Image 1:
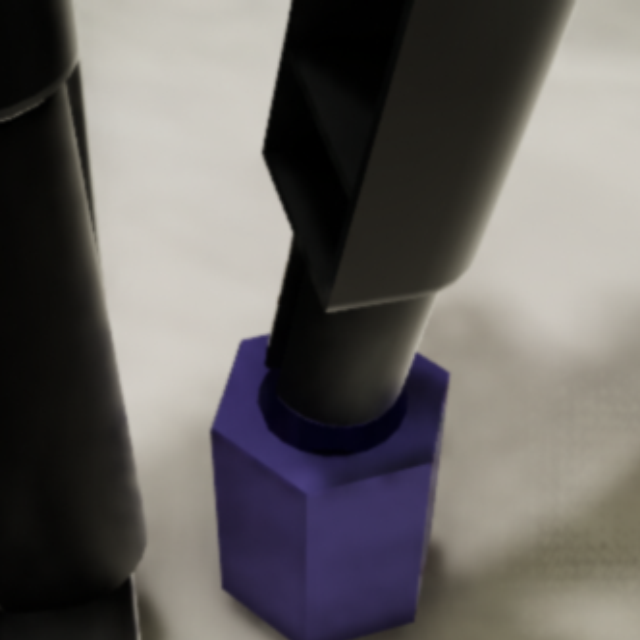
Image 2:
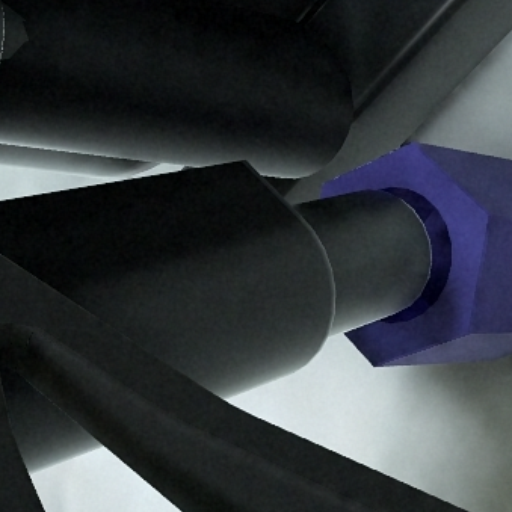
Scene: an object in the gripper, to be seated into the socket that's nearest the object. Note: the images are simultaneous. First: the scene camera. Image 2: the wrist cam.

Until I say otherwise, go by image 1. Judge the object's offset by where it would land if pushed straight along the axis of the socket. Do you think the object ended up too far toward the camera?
No

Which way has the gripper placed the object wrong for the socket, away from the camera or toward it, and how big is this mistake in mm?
Away from the camera, 1 mm.

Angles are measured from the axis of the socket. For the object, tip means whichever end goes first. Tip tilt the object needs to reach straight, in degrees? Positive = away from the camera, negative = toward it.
-5°

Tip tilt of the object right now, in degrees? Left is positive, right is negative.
+10°

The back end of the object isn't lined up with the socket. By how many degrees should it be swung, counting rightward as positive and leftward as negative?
-10°

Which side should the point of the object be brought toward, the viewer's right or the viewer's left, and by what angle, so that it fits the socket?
The viewer's right, 10°
